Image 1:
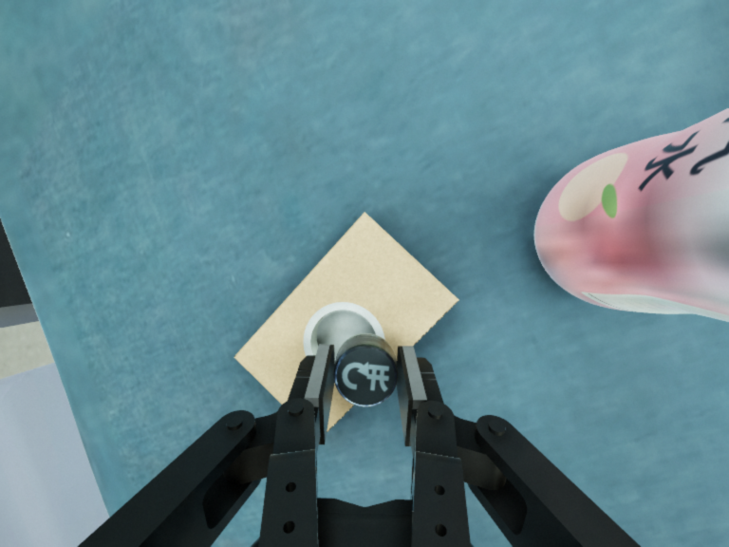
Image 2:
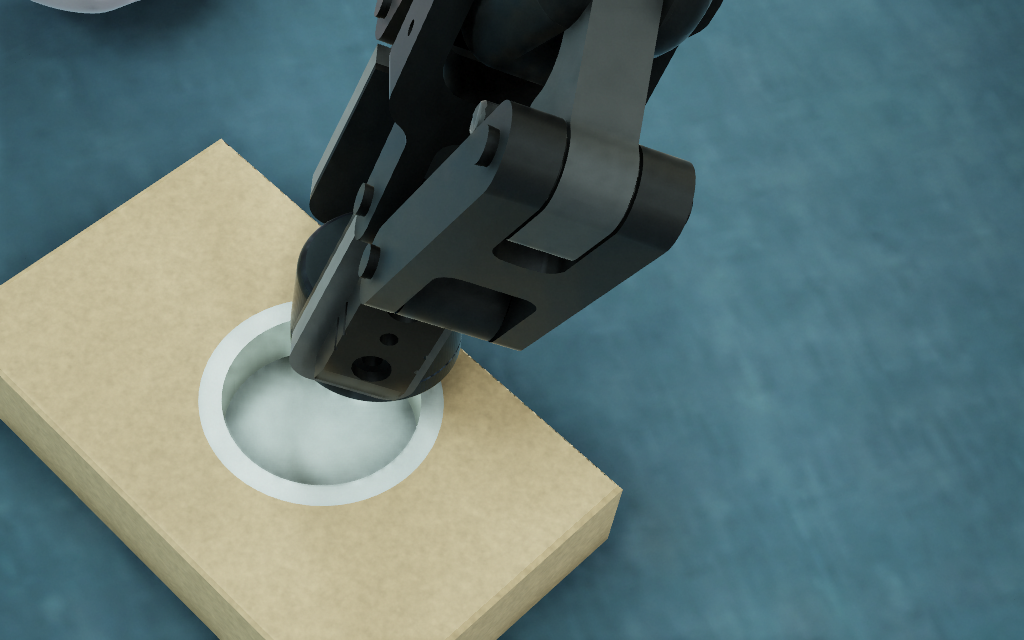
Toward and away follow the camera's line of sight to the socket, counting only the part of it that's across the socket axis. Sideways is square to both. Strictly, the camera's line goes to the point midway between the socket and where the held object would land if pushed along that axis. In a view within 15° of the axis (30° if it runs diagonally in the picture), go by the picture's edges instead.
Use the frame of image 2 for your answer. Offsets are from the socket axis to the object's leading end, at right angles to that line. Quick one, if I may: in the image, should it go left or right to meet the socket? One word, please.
left
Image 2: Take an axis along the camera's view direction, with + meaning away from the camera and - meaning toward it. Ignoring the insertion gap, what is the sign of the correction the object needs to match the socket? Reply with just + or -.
-
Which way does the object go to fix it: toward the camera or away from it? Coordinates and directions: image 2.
Toward the camera, 12 mm.
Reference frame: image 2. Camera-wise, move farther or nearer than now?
Nearer
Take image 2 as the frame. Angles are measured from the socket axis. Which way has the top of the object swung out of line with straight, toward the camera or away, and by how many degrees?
Away from the camera, 6°
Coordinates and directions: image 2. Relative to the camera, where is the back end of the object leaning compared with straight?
Away from the camera
